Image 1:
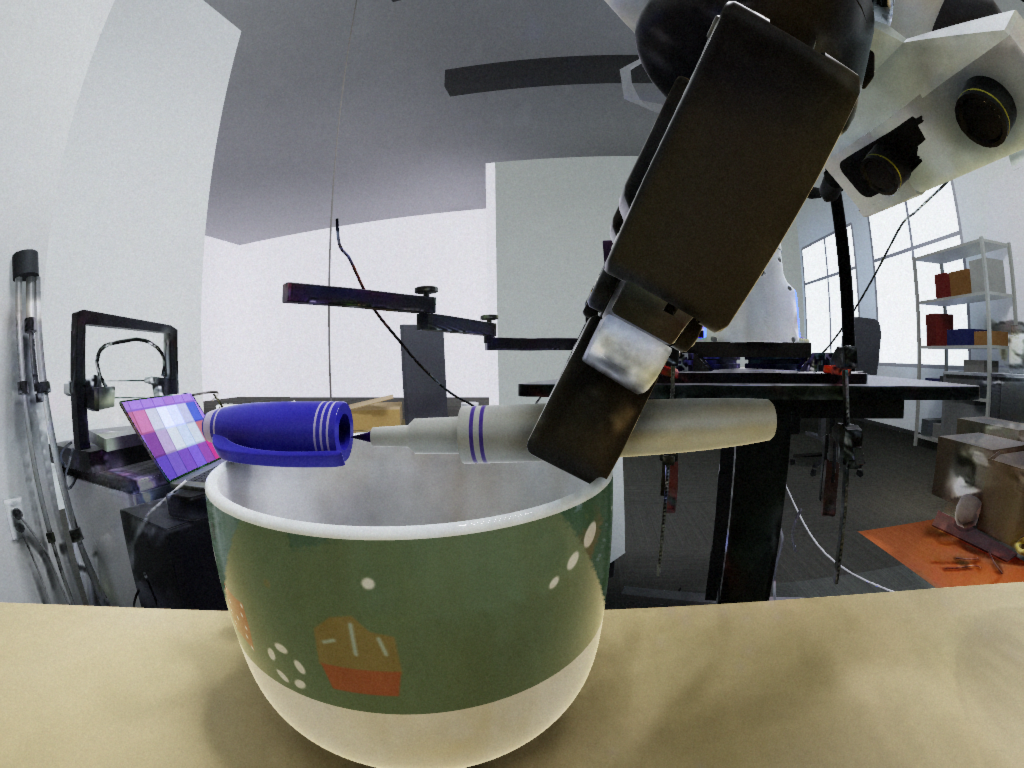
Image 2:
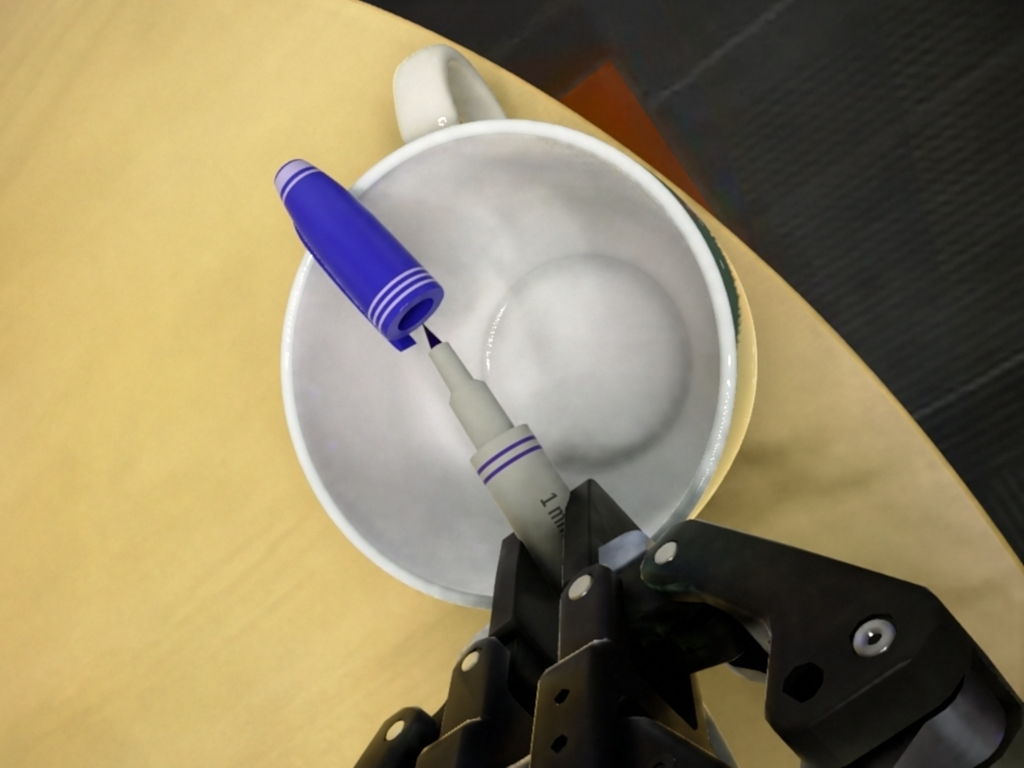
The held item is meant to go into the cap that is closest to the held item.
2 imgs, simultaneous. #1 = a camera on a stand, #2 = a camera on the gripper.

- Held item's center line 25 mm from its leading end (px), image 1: [429, 435]
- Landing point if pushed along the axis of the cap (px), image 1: [344, 436]
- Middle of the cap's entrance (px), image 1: [344, 432]
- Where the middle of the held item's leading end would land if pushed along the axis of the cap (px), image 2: [416, 316]
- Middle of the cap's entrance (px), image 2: [415, 314]
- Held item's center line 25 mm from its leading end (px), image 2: [476, 407]
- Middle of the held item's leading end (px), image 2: [421, 321]
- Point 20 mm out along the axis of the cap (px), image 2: [470, 375]

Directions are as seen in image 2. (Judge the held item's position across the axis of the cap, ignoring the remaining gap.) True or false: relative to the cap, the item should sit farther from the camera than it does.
False

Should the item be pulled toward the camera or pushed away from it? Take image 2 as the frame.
pulled
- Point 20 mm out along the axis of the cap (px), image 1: [409, 433]

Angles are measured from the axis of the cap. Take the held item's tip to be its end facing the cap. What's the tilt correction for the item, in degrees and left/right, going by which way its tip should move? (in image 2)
9° left

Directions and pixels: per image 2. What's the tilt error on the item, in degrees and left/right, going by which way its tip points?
9° right
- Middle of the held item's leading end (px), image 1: [349, 437]

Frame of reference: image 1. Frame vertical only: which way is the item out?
Toward the bottom

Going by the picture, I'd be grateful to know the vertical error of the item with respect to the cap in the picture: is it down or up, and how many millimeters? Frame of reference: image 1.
Down, 1.5 mm
